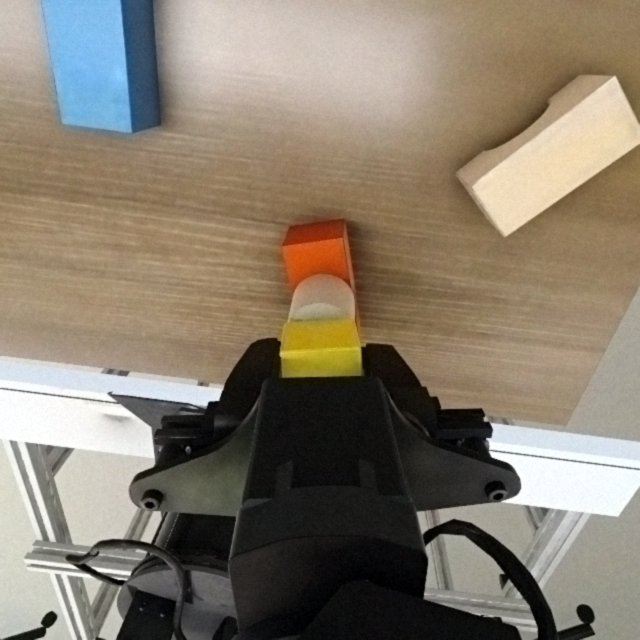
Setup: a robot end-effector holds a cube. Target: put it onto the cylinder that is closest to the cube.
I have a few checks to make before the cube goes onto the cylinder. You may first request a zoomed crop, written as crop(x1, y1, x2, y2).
crop(240, 270, 380, 410)
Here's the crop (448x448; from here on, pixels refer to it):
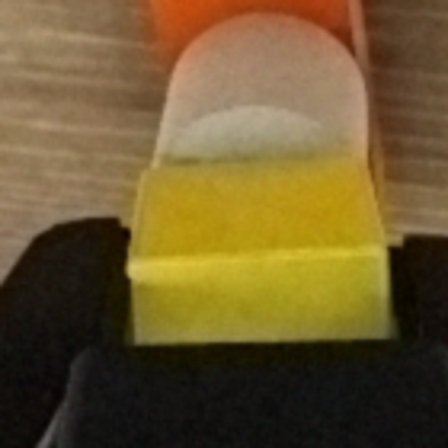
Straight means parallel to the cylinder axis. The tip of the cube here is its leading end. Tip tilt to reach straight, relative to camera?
10° toward the camera.
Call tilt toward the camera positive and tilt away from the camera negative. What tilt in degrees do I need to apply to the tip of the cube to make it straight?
+10°
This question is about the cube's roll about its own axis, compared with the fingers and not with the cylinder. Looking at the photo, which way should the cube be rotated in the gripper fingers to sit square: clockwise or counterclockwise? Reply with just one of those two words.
clockwise
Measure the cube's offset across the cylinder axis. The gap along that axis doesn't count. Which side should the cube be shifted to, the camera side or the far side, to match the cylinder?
The camera side, 6.2 mm.
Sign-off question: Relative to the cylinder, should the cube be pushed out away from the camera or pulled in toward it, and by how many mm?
In toward the camera, 6.2 mm
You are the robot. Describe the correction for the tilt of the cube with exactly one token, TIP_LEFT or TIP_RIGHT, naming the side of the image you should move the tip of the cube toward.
TIP_RIGHT
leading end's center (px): [259, 262]
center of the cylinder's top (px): [256, 205]
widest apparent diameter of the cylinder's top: 223 px
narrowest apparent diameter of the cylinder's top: 189 px
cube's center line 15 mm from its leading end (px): [260, 313]
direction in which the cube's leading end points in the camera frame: [-0.01, -0.35, 0.94]
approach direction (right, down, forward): [0.06, -0.50, 0.87]
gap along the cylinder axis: 4.1 mm
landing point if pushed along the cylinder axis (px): [261, 245]
